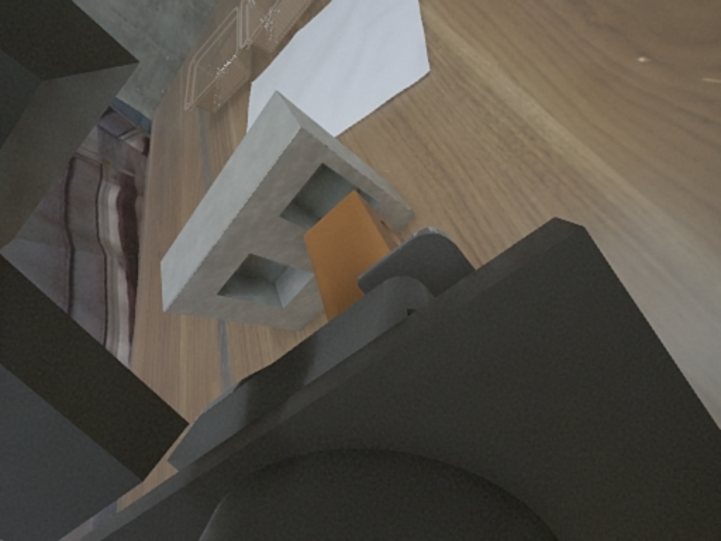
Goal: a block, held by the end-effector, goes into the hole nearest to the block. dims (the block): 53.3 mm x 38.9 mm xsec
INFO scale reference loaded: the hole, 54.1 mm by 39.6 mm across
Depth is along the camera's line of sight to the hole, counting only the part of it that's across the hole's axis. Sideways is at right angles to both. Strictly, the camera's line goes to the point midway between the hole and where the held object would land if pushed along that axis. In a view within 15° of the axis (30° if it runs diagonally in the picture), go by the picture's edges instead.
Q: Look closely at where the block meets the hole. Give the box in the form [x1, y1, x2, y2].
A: [220, 120, 440, 340]
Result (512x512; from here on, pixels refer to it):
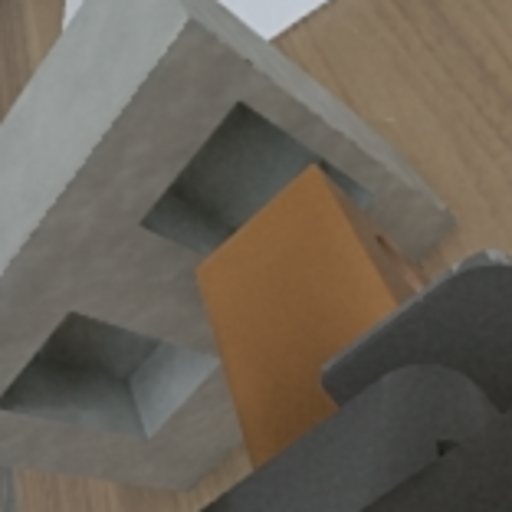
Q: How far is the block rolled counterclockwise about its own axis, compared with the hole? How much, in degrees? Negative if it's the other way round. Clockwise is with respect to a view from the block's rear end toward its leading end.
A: -7
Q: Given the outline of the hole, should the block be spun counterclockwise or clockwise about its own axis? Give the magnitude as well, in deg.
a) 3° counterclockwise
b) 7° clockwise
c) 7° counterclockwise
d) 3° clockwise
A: c
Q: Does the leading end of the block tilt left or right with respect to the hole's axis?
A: Right
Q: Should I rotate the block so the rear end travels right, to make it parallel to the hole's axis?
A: Yes
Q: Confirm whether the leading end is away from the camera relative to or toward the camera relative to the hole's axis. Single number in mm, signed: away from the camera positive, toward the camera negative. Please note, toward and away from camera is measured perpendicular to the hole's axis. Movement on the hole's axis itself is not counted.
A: 10
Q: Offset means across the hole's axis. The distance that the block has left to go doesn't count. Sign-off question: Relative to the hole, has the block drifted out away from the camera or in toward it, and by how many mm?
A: Out away from the camera, 10 mm
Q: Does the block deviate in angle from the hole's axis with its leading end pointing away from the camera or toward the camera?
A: Away
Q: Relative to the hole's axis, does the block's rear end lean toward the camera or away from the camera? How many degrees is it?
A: Toward, 8°
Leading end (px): (319, 273)
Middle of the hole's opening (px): (265, 209)
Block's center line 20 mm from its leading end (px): (343, 322)
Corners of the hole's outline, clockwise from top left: (238, 98), (376, 196), (285, 293), (137, 225)
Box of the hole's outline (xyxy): [137, 98, 376, 293]
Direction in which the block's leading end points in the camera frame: [-0.30, -0.66, 0.69]
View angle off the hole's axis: 43°
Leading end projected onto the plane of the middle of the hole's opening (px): (289, 225)
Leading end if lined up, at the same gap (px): (294, 258)
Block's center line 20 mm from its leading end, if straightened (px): (352, 326)
